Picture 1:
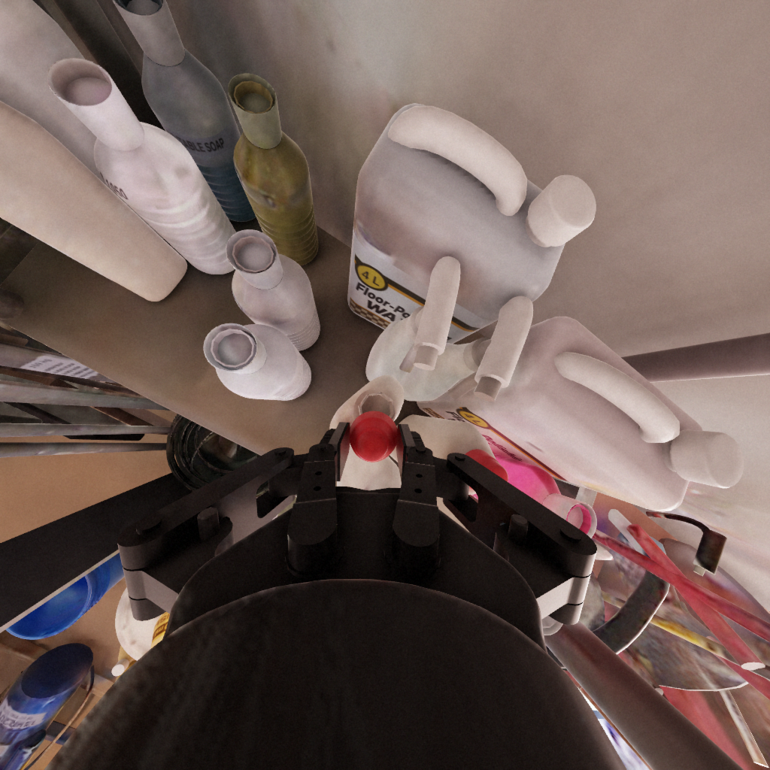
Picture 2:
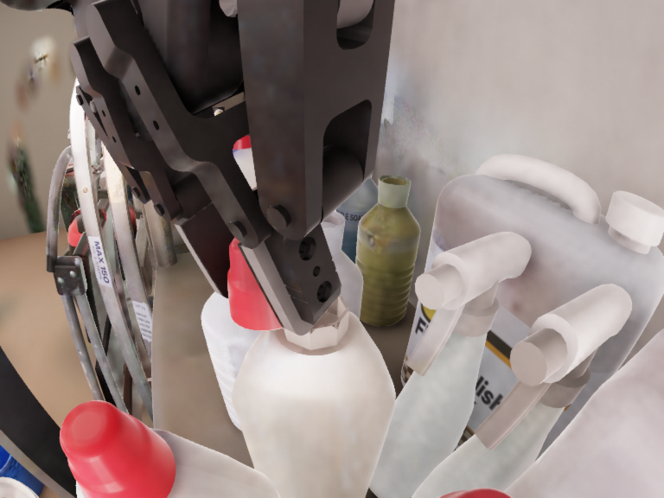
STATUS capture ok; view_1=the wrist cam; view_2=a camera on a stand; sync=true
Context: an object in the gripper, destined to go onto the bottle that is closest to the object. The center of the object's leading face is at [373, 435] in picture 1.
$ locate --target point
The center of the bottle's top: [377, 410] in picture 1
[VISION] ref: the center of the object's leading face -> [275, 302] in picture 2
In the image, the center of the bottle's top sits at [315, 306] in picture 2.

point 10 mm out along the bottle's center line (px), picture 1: [380, 410]
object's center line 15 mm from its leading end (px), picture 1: [372, 440]
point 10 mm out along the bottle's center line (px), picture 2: [315, 286]
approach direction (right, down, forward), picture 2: [-0.03, 0.87, 0.49]
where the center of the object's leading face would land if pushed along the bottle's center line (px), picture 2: [277, 322]
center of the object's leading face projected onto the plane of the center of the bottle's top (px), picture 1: [371, 433]

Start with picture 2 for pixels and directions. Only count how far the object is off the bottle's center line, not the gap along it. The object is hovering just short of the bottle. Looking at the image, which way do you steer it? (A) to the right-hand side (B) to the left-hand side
A

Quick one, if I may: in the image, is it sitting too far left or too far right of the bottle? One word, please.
left

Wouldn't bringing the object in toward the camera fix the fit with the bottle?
No

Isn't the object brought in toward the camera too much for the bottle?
Yes

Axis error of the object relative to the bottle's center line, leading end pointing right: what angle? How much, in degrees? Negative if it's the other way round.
10

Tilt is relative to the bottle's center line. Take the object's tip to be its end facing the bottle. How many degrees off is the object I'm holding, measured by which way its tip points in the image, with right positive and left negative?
10°

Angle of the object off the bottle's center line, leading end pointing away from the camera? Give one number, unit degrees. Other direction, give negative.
-5
